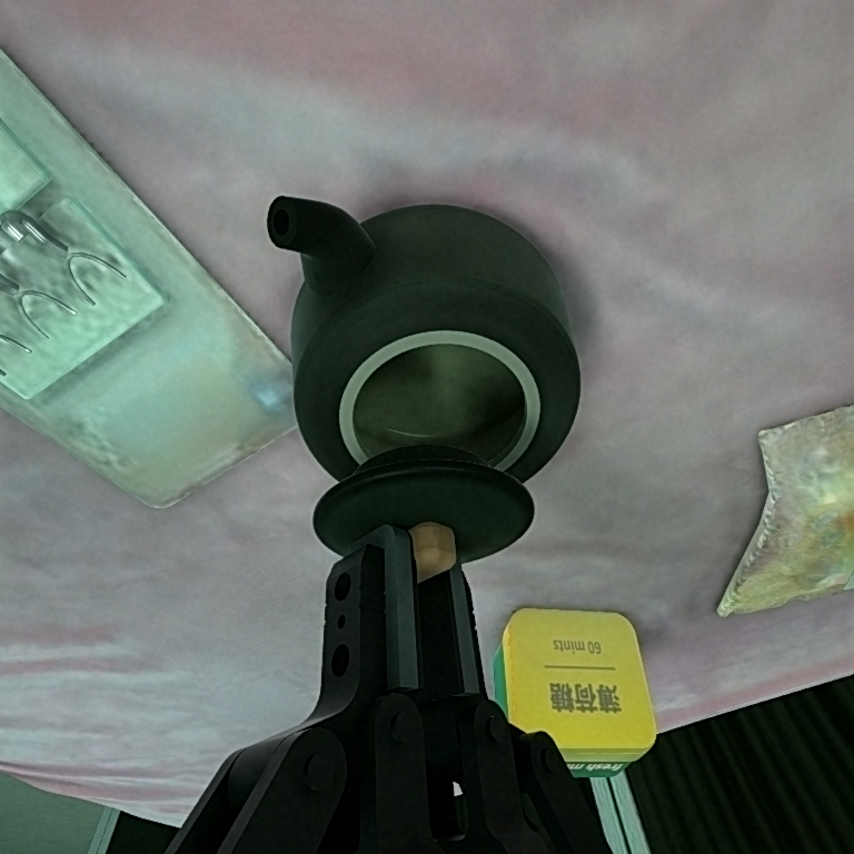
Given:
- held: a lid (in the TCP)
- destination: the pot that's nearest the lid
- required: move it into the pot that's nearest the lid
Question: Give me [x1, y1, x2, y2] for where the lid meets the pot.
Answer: [260, 270, 590, 600]
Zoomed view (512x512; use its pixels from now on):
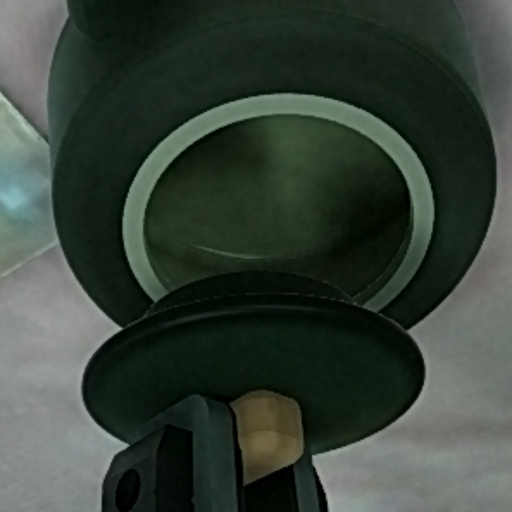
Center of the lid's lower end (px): (251, 334)
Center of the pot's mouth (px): (279, 235)
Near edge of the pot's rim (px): (269, 114)
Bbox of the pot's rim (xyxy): [142, 115, 414, 333]
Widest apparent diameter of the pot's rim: 272 px
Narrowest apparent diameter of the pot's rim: 218 px
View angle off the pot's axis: 37 degrees
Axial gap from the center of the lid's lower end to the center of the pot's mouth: 11 mm
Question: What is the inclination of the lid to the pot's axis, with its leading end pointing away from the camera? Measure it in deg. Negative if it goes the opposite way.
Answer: -15
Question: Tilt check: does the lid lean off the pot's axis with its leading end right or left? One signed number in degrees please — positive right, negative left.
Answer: 1
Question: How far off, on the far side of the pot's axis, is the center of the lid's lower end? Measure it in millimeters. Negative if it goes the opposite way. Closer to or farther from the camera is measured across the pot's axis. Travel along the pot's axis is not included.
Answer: 14
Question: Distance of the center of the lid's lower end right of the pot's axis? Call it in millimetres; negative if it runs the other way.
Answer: -7
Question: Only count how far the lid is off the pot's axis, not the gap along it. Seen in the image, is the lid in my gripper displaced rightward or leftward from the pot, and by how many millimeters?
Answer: Leftward, 7 mm
